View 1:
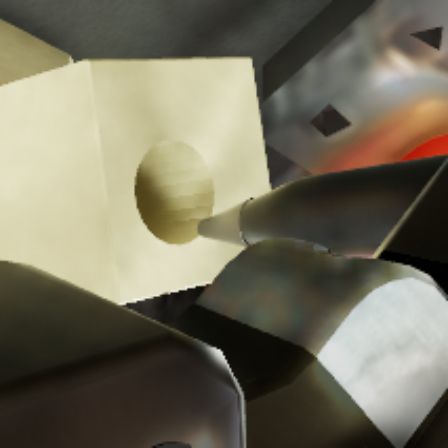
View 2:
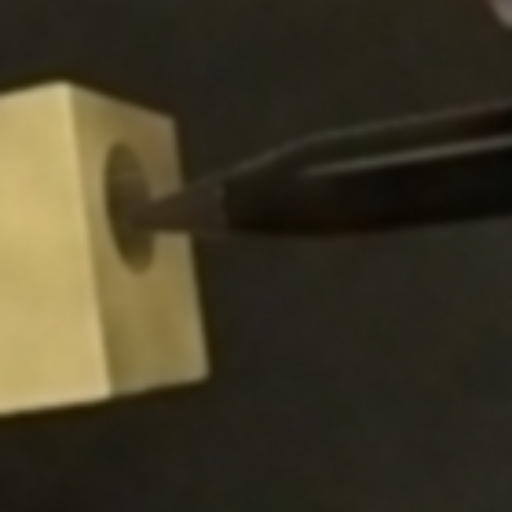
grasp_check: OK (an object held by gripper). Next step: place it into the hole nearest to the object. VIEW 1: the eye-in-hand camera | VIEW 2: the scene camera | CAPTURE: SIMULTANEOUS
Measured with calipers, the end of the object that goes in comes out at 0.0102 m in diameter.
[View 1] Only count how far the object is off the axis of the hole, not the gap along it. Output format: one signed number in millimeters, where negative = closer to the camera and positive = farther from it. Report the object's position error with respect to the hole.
2.0
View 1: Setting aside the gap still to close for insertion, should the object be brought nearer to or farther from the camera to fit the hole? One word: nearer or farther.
nearer
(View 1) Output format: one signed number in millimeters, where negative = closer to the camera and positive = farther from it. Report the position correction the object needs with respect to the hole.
-2.0
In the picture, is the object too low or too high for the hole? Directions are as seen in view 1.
It's too low in the picture.
